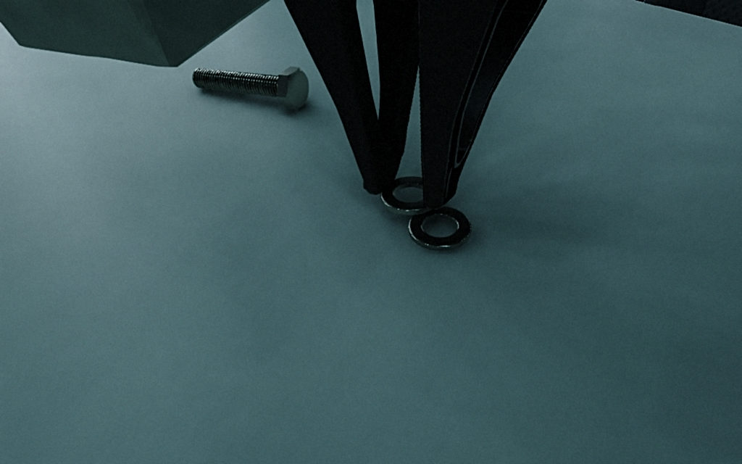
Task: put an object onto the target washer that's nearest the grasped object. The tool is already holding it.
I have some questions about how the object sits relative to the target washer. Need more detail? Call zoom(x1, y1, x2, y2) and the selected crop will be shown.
zoom(330, 90, 550, 310)
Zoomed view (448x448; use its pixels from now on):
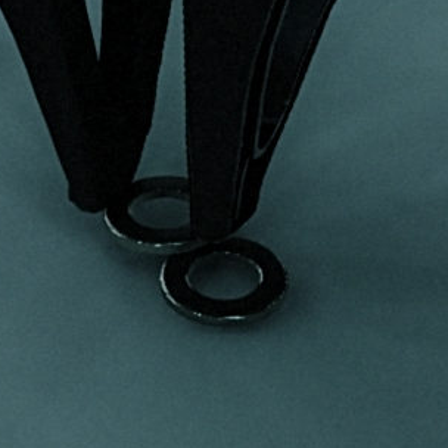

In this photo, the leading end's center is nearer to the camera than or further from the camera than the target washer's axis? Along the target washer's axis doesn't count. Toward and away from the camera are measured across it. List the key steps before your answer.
Leading end at [164, 217], target washer at [223, 274]
Gap along the axis ≈ 2.9 mm
Pushed straight on, it lands at [164, 232]
Its miss has a component of 41.4 px further from the camera
Scale that way ≈ 4.07 px/mm
Offset = 41.4 / 4.07 = 10.2 mm
Answer: Further

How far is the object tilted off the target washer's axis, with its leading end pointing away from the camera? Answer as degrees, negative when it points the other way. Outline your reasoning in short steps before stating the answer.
Leading end at [164, 217]
10 mm back along its center line: [163, 164]
If it were straight, that would be at [164, 165]
The difference has a component of 1.7 px further from the camera
At about 3.75 px/mm, that's 1.7 / 3.75 = 0.5 mm
Its top leans asin(0.5 / 10) = 3° that way, so its leading end points nearer to the camera
Answer: -3

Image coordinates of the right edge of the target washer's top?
[289, 275]

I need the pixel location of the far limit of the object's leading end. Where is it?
[166, 184]

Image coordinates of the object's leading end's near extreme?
[162, 254]

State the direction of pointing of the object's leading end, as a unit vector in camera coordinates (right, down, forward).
[0.07, 0.78, 0.63]

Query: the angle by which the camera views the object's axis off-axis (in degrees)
55

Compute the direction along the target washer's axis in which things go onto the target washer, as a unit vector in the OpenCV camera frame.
[0.06, 0.75, 0.66]

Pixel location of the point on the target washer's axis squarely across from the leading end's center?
[224, 259]
